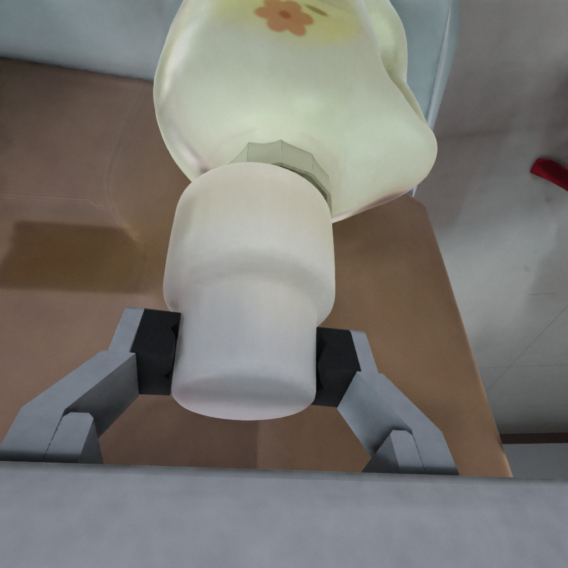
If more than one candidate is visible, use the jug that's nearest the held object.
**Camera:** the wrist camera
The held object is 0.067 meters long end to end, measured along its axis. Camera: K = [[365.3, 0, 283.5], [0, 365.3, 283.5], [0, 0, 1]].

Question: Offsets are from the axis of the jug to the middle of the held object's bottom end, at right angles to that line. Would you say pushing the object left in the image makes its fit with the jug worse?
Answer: Yes
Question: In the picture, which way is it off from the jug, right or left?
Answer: left
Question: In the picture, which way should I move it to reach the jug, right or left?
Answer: right
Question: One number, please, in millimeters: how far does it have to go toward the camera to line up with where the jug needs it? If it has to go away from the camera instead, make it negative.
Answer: -11 mm
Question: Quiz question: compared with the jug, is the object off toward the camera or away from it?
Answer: Toward it
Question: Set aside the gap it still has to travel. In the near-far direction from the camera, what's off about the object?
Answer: It's too near the camera.
